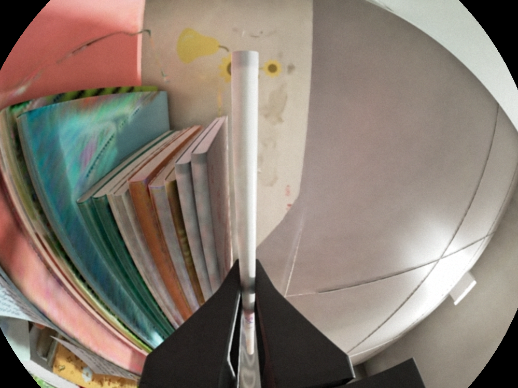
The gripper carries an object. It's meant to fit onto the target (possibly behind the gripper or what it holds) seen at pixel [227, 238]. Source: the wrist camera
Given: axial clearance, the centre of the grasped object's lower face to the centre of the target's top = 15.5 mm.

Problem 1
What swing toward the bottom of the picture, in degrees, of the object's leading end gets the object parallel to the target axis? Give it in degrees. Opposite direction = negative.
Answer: 1
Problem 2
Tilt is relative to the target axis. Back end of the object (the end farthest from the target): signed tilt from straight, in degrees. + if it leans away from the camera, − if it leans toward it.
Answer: -3°
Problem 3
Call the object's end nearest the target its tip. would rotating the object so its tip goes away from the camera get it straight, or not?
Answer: no
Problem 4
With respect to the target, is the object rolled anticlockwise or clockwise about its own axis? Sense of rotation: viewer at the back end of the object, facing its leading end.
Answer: anticlockwise
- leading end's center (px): (244, 218)
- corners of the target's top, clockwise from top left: (228, 115), (232, 256), (234, 352), (207, 152)
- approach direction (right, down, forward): [-1.00, 0.01, -0.09]
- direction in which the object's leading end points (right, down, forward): [-1.00, 0.01, -0.03]
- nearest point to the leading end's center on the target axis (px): (243, 238)
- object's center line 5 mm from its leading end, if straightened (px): (250, 218)
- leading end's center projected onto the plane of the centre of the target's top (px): (225, 219)
